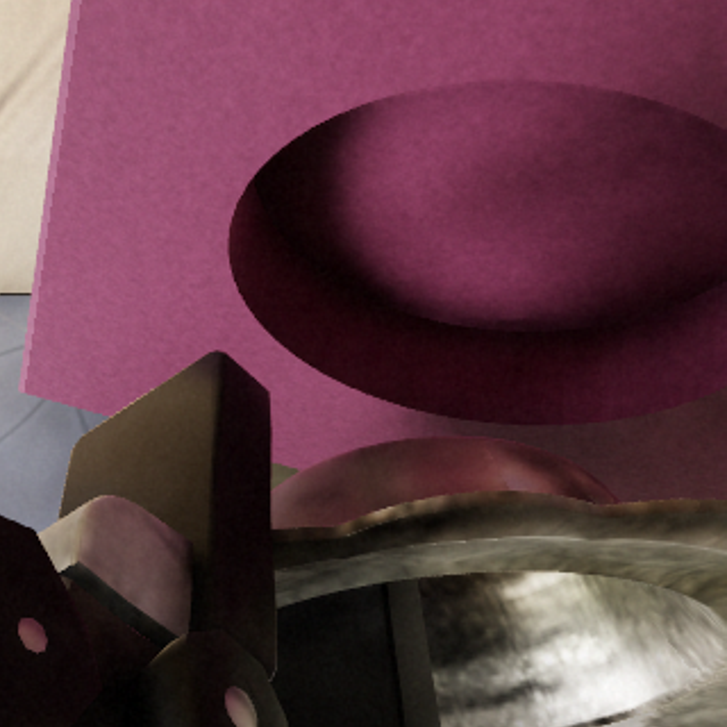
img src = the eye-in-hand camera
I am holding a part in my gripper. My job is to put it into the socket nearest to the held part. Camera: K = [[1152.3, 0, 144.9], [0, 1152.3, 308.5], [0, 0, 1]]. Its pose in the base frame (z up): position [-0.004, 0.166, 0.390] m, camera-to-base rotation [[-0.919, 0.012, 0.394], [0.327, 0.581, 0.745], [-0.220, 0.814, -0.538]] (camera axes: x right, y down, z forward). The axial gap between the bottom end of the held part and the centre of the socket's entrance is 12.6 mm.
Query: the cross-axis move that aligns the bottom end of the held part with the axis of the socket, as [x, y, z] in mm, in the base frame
[-12.7, -29.5, 0.0]
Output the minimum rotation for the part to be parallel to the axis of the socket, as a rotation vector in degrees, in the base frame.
[2, 13, 0]
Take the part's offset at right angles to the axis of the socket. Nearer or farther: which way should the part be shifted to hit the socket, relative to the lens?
Nearer
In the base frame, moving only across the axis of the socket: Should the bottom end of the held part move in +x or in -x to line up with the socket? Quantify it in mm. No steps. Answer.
-x, 12.7 mm
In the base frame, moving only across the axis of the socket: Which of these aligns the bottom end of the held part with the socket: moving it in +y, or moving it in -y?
-y
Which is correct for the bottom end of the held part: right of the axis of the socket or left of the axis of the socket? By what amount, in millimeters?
left, 7.6 mm
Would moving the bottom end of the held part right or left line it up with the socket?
right
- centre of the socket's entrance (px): (502, 285)
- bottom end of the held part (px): (416, 504)
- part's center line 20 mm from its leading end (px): (441, 659)
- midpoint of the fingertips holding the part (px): (242, 480)
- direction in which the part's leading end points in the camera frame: [-0.01, -0.81, 0.58]
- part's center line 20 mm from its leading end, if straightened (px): (400, 657)
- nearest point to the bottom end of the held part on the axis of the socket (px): (496, 382)
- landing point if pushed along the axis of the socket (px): (425, 419)
